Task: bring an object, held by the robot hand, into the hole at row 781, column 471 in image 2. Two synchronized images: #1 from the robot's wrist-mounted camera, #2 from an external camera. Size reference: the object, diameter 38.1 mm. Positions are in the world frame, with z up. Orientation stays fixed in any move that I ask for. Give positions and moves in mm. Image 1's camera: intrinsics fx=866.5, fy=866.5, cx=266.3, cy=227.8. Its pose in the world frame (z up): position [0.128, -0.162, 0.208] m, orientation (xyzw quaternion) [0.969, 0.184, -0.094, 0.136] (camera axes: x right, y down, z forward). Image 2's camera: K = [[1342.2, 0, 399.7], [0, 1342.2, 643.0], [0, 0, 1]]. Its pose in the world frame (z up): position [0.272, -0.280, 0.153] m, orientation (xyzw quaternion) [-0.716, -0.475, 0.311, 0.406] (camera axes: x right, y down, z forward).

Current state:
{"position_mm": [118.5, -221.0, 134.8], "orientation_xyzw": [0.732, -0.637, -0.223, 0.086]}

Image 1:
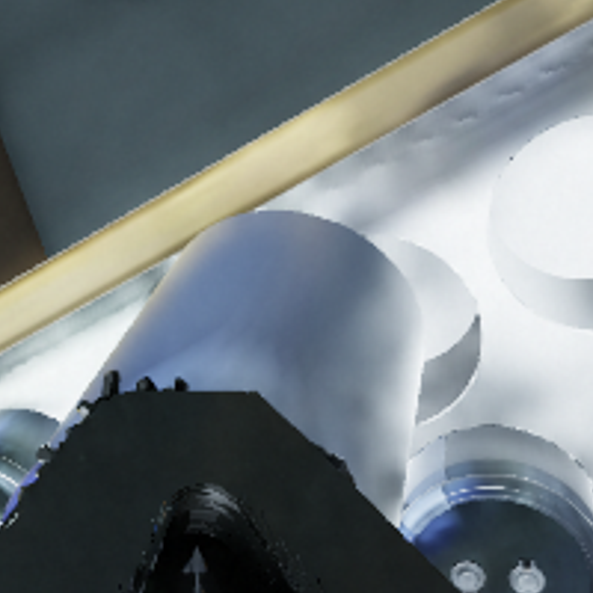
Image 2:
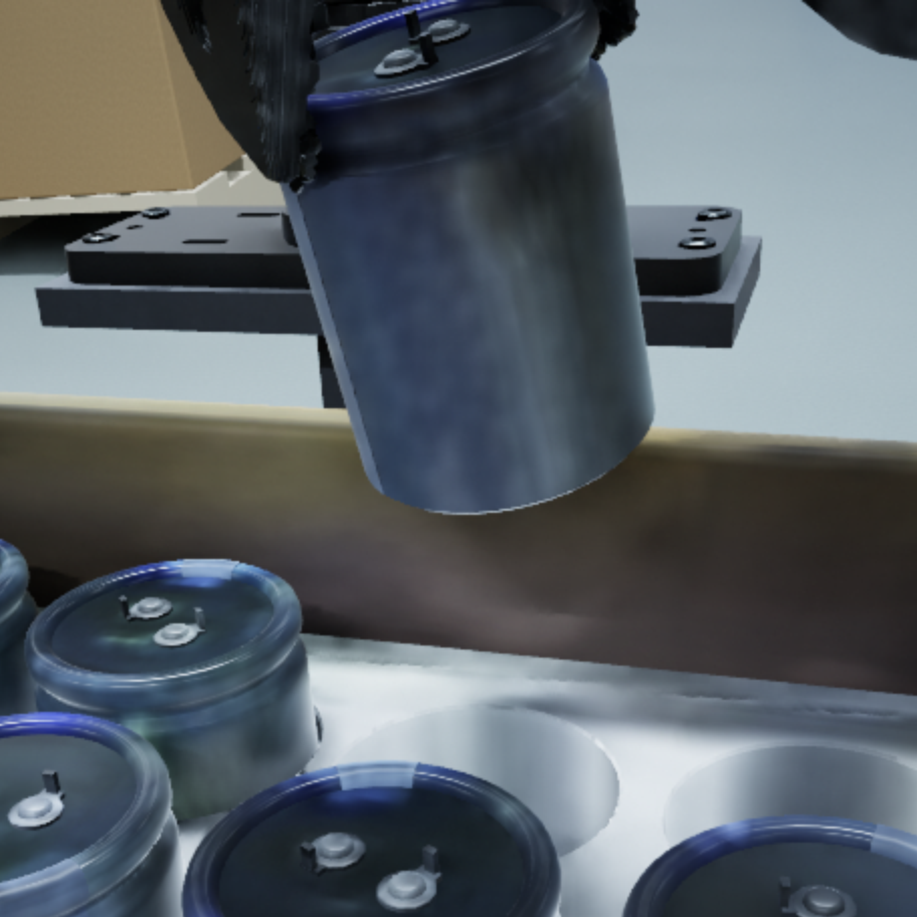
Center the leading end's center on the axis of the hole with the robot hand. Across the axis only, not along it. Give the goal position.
[131.4, -233.5, 134.8]
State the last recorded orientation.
[0.732, -0.637, -0.223, 0.086]
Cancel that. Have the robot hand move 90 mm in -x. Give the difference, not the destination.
[-90.0, 0.0, 0.0]
